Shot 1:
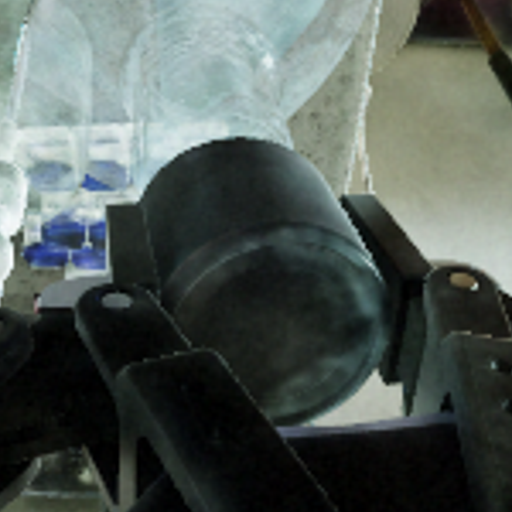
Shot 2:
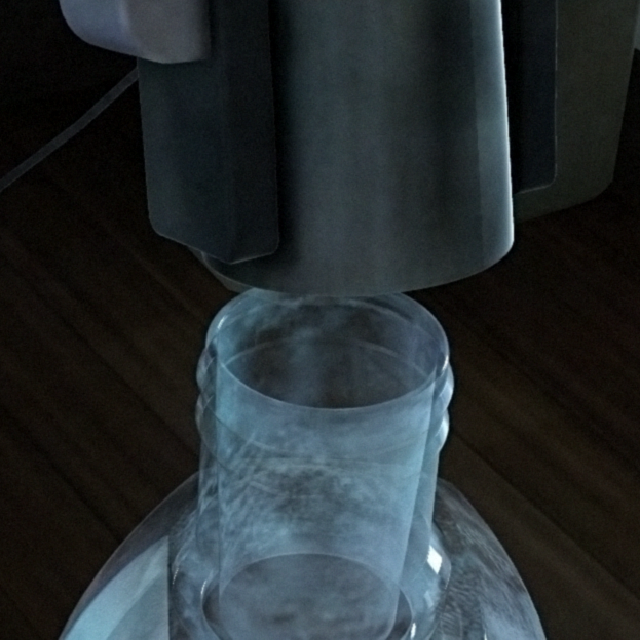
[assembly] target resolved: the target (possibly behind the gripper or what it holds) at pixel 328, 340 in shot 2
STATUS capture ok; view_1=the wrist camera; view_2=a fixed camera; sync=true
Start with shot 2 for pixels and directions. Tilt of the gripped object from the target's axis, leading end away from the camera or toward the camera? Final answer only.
toward

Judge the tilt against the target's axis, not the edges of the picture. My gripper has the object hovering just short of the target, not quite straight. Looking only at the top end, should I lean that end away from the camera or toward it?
Toward the camera.

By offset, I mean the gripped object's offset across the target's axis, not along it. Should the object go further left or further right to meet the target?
left

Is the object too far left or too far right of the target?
right

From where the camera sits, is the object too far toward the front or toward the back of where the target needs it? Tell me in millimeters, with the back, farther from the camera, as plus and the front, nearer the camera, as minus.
+1 mm

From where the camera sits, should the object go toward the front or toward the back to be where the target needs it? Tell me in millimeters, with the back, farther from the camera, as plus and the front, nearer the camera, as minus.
-1 mm

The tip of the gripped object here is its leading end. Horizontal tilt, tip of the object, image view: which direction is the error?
Right

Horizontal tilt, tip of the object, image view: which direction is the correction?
Left
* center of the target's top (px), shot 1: [215, 181]
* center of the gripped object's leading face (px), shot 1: [235, 231]
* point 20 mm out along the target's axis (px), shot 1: [223, 242]
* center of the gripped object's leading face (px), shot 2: [358, 247]
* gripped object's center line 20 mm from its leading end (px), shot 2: [351, 106]
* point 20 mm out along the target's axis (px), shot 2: [338, 221]
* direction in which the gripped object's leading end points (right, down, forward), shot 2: [0.04, 0.94, 0.34]
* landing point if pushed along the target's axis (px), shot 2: [350, 338]
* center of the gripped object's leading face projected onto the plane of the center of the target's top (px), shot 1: [228, 185]
